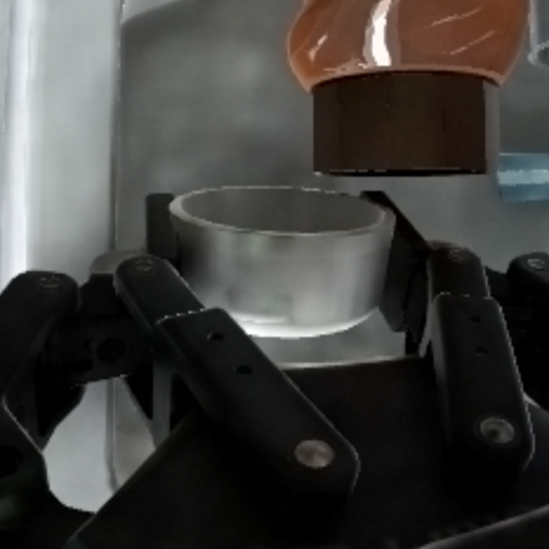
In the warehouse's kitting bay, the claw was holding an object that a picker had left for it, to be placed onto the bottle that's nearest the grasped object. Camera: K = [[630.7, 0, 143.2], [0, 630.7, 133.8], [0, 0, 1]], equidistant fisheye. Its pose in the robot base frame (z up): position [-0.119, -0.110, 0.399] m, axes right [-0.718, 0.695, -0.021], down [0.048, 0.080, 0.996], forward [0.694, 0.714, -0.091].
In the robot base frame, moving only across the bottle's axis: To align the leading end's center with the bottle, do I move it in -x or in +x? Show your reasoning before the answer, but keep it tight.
Move right ≈ 30.2 mm, along [-0.90, 0.43, 0.00]
Move away from the camera ≈ 8.9 mm, along [0.43, 0.90, 0.00]
x: 30.2 × -0.9 + 8.9 × 0.43 = -23.4 mm
Answer: -x

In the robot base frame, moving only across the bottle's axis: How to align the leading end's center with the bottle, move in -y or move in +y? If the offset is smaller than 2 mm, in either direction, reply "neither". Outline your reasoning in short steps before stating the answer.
Move right ≈ 30.2 mm, along [-0.90, 0.43, 0.00]
Move away from the camera ≈ 8.9 mm, along [0.43, 0.90, 0.00]
y: 30.2 × 0.43 + 8.9 × 0.9 = 21.0 mm
Answer: +y

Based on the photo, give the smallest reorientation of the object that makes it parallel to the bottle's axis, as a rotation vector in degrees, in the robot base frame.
[8, -8, 0]

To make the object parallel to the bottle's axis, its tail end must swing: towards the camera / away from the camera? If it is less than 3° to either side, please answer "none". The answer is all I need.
Towards

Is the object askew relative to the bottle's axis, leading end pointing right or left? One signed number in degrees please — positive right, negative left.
3

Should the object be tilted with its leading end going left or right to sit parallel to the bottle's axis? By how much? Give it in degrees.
Left, 3°

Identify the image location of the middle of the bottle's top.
(405, 174)

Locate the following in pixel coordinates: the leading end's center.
(282, 206)

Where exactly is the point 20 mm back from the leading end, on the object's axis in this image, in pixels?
(277, 286)

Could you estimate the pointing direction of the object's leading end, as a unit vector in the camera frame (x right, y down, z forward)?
[0.02, -0.99, -0.10]

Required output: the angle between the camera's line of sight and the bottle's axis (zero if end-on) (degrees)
88°

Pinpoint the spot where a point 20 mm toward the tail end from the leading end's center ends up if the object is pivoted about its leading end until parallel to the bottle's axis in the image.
(280, 289)
